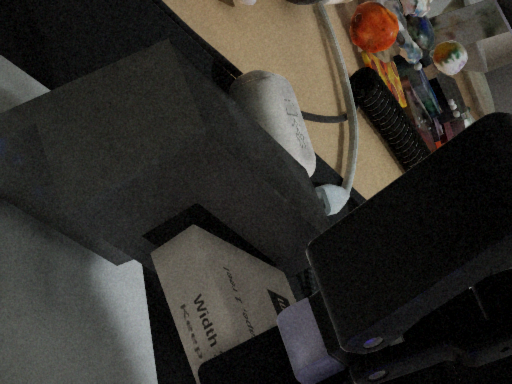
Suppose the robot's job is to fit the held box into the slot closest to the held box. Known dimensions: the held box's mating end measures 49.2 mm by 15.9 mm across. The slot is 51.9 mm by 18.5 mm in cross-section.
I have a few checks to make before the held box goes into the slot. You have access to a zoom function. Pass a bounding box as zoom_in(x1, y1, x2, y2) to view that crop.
zoom_in(100, 94, 390, 384)
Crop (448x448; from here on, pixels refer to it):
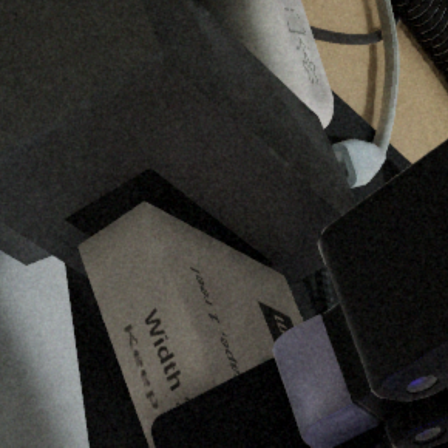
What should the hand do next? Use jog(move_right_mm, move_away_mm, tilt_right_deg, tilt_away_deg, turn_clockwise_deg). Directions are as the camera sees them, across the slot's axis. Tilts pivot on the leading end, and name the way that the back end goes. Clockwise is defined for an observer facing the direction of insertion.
jog(-0.6, -2.8, 0, 0, 6)
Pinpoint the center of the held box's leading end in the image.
(185, 260)
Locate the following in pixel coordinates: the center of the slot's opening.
(174, 243)
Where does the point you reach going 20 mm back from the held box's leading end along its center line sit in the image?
(219, 349)
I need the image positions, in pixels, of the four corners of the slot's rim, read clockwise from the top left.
(63, 219), (149, 167), (275, 264), (197, 309)
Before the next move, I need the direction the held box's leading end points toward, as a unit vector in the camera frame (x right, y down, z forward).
[-0.33, -0.78, 0.53]
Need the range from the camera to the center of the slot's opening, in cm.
37.5 cm
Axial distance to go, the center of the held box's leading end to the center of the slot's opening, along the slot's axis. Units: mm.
2.7 mm
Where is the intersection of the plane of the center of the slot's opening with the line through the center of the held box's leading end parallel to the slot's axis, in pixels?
(180, 248)
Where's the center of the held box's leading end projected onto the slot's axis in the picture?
(179, 254)
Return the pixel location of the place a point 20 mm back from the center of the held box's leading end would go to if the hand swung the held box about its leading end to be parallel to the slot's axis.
(218, 348)
